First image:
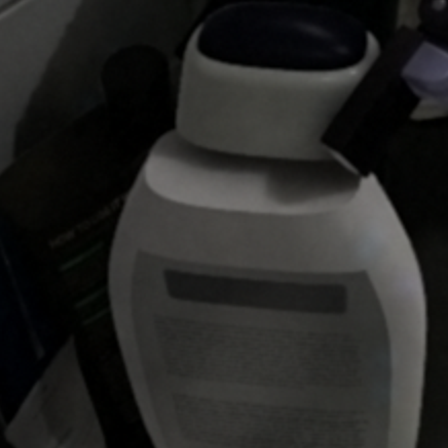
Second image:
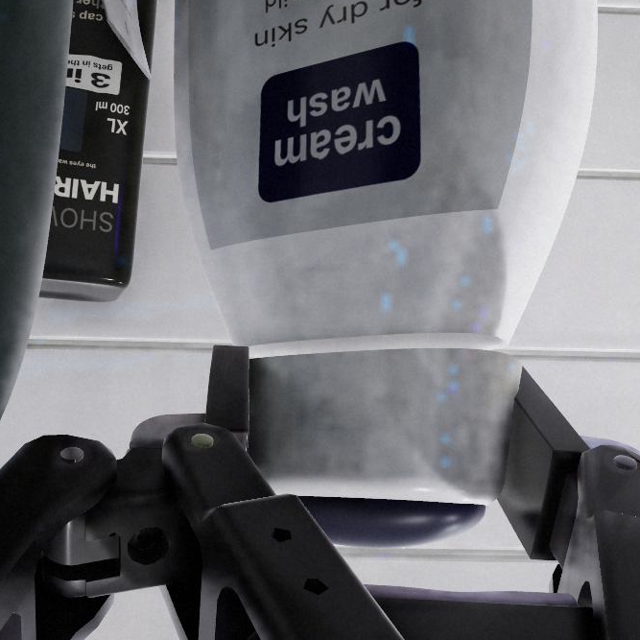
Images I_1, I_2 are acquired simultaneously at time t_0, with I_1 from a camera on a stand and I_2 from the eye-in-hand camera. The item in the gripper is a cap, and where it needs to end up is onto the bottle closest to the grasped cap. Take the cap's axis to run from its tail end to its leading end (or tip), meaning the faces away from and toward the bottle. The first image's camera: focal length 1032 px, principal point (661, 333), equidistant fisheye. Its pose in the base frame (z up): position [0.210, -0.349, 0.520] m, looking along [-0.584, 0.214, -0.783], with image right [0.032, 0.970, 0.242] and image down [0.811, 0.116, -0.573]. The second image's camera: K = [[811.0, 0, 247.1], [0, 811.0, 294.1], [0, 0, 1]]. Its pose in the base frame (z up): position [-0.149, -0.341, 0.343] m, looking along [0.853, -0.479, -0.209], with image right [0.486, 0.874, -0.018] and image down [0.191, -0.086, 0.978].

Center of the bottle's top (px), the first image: (253, 166)
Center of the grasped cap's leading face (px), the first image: (282, 118)
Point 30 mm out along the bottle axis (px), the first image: (248, 82)
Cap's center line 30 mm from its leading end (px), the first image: (282, 28)
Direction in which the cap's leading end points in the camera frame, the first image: [-0.24, 0.62, 0.75]
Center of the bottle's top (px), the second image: (365, 348)
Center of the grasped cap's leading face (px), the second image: (366, 367)
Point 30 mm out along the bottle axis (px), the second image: (367, 488)
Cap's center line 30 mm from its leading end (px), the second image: (364, 521)
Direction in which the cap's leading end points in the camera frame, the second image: [0.05, -0.97, 0.26]
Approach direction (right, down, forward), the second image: [0.02, -0.98, 0.21]
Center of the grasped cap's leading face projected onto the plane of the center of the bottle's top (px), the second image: (365, 338)
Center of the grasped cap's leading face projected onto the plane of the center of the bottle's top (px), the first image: (283, 133)
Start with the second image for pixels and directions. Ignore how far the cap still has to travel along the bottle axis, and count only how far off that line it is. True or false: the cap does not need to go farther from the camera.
False
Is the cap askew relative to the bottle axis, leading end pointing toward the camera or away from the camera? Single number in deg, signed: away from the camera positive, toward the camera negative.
3
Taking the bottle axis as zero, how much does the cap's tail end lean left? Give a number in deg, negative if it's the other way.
1
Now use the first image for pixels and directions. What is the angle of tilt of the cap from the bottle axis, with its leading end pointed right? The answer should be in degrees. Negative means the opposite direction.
-1
